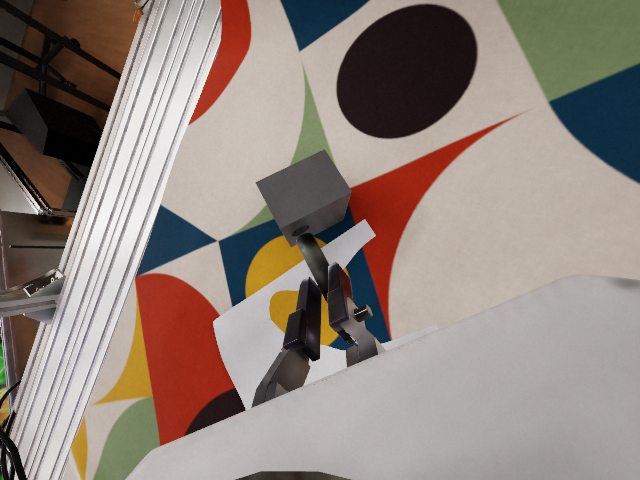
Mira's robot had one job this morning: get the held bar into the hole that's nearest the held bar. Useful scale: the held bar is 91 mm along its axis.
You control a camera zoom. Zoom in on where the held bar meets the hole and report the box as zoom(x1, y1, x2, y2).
zoom(260, 200, 360, 300)
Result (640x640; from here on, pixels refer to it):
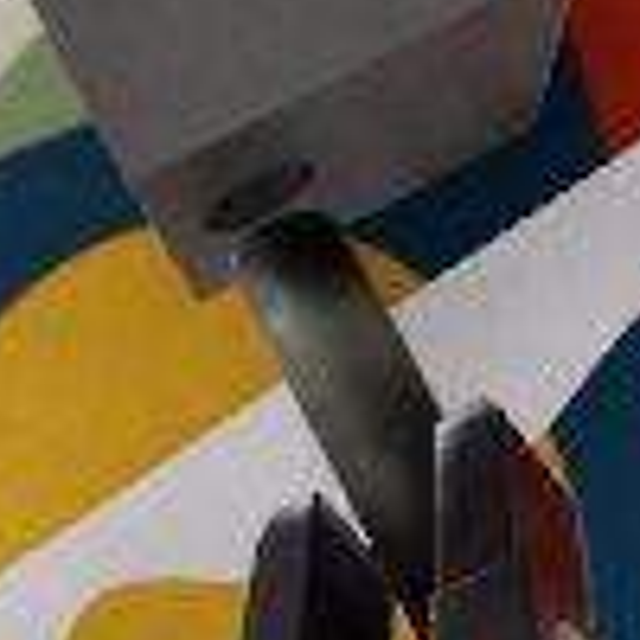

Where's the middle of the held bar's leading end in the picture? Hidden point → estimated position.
(271, 222)

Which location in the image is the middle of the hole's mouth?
(259, 198)

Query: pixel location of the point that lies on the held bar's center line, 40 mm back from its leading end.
(421, 505)

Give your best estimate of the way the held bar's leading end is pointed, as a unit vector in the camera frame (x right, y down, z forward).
[-0.47, -0.86, 0.20]

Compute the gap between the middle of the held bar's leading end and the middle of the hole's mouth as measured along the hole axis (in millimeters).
3 mm

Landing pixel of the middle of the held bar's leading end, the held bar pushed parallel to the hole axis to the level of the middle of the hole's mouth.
(260, 202)

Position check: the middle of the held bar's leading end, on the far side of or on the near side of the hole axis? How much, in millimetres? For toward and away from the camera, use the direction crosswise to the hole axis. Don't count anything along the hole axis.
Hard to tell from this view: somewhere between 5 mm to the near side and 6 mm to the far side. A closer look or another angle would help.
